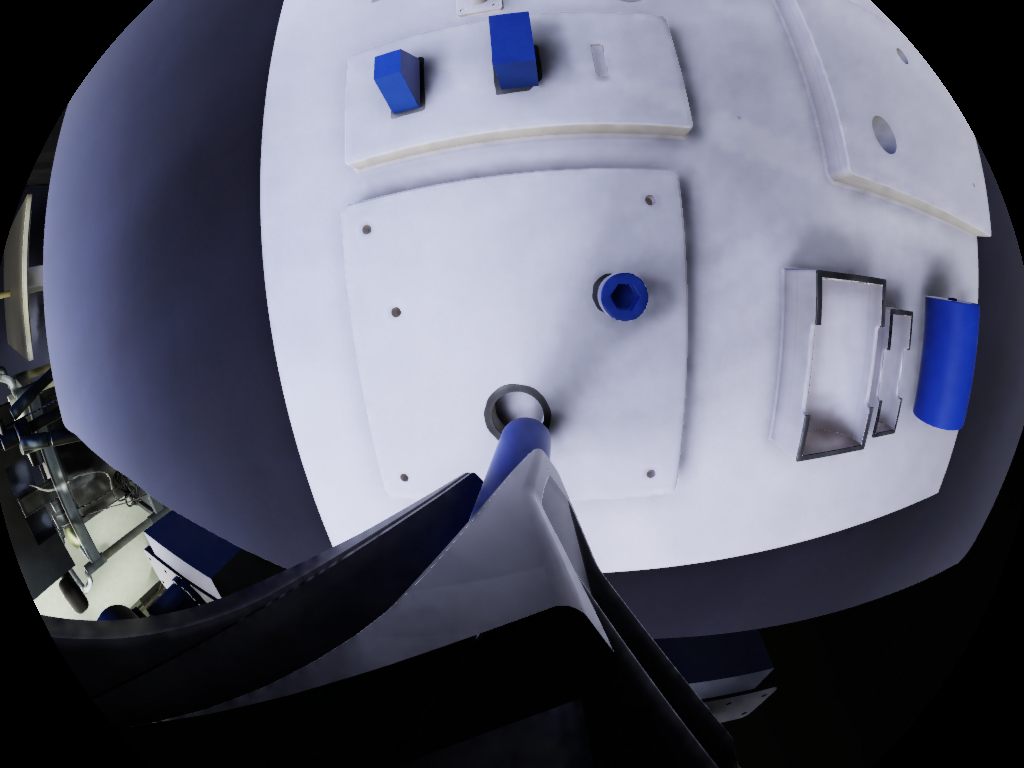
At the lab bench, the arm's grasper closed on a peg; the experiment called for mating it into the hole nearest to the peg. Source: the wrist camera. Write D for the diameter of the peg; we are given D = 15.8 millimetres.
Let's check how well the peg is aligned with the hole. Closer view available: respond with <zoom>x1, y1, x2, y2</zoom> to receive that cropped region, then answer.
<zoom>440, 360, 570, 490</zoom>
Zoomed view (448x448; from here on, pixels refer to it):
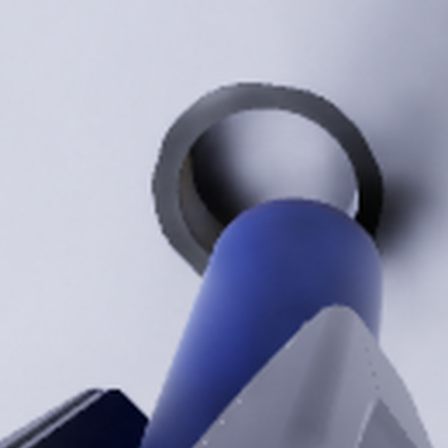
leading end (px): (296,276)
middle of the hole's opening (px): (267,195)
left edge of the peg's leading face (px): (212,256)
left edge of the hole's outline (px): (178,174)
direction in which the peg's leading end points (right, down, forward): [0.13, -0.28, 0.95]
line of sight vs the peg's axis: 26°
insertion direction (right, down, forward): [0.12, -0.28, 0.95]
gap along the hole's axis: 6.5 mm
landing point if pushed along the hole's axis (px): (302,247)
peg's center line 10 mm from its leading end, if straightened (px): (287,326)

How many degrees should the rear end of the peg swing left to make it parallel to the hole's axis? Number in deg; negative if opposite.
-1

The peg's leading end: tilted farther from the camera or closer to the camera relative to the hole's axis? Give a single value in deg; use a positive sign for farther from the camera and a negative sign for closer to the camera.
0

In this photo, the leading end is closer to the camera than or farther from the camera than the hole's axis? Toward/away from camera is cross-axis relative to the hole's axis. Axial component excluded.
farther
